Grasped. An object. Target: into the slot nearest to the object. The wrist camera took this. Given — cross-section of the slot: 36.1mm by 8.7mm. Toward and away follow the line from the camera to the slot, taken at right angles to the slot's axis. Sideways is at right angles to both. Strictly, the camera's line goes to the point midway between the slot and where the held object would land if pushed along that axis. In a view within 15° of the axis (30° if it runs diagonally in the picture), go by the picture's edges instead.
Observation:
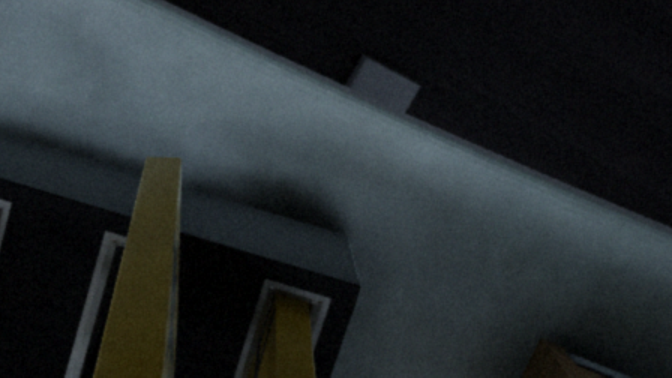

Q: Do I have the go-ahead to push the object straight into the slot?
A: No. Tilt the object's tail end 5 deg left, pivoting on its leading end. Roll it 14 deg clockwise, as seen from its tail end. Move the object 2 mm left and 24 mm to the far side. Then guide it straight in.
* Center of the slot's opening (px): (112, 331)
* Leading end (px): (162, 238)
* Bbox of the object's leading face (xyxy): [143, 156, 181, 317]
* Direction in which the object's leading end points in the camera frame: [-0.01, -0.20, 0.98]
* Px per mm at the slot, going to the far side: 4.4
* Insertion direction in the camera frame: [0.07, -0.18, 0.98]
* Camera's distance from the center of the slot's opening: 19.0 cm
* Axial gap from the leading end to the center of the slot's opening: 2 mm
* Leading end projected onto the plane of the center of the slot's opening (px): (163, 235)
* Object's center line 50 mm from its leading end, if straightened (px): (119, 351)
